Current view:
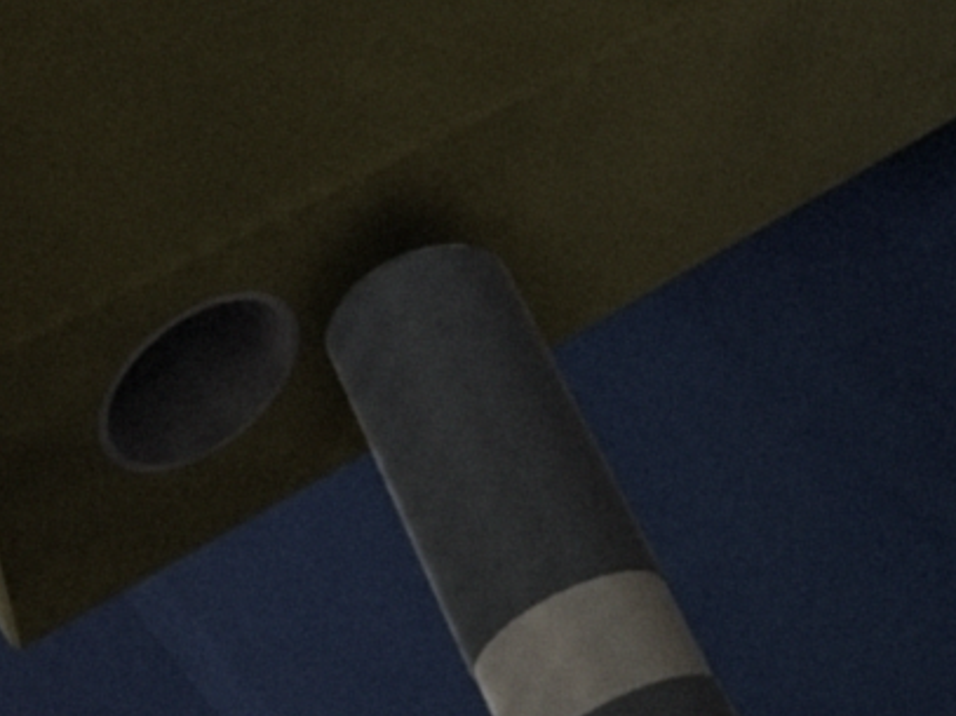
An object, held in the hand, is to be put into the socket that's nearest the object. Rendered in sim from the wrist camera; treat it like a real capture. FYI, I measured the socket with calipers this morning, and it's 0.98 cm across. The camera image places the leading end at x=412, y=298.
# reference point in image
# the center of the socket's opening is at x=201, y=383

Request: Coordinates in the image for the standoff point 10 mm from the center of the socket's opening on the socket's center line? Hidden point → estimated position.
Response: x=321, y=526
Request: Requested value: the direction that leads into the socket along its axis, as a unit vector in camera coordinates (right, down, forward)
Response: [-0.63, -0.57, 0.53]
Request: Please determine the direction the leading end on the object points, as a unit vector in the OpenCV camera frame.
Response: [-0.42, -0.74, 0.53]
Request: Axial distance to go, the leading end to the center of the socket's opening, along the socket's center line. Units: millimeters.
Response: 3.5 mm
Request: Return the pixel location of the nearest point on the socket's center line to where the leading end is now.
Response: x=241, y=431
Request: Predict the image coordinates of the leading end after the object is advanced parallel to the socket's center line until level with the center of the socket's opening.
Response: x=370, y=254
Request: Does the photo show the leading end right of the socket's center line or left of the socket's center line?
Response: right
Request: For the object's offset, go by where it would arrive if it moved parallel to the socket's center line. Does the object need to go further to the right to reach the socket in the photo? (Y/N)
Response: N
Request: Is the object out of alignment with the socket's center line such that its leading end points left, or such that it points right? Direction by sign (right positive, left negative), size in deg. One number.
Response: 15
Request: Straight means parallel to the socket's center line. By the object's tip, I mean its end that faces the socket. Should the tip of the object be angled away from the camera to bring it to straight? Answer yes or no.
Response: yes
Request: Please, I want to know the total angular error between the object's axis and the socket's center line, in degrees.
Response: 15
